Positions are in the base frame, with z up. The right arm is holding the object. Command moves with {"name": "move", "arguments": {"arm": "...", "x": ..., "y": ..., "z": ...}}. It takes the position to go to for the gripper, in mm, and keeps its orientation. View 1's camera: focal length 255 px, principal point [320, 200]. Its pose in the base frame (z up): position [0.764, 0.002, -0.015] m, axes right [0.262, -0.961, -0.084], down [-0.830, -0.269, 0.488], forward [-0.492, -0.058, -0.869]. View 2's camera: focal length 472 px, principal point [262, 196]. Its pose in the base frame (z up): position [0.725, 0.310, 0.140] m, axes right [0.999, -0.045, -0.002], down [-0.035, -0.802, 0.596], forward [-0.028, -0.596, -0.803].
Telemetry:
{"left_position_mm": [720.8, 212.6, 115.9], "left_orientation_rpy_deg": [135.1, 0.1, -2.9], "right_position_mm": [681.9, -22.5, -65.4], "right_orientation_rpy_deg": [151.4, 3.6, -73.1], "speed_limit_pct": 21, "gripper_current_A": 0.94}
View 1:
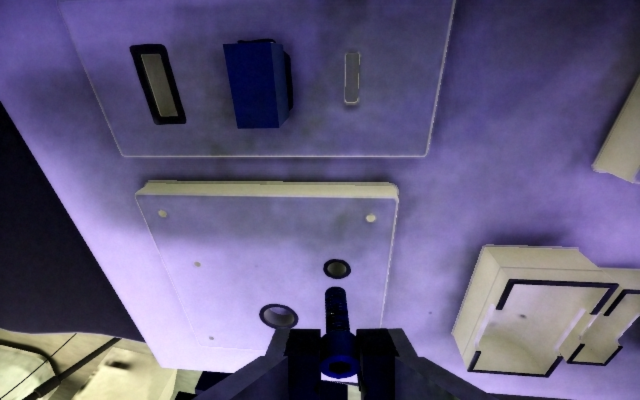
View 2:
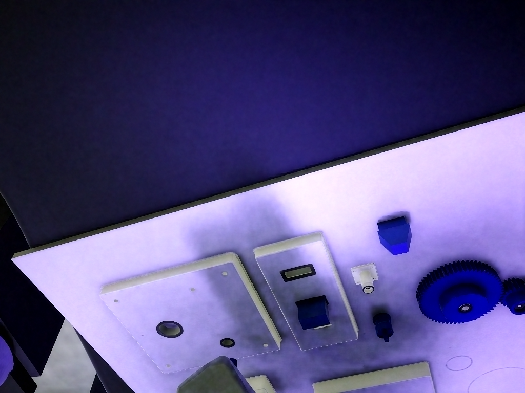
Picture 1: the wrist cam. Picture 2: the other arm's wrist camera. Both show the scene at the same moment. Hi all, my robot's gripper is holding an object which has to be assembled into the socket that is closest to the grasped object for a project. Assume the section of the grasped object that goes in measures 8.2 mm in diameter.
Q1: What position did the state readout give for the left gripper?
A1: [720.8, 212.6, 115.9]

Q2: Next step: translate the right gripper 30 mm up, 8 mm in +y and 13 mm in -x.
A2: {"name": "move", "arguments": {"arm": "right", "x": 668.9, "y": -14.5, "z": -35.4}}
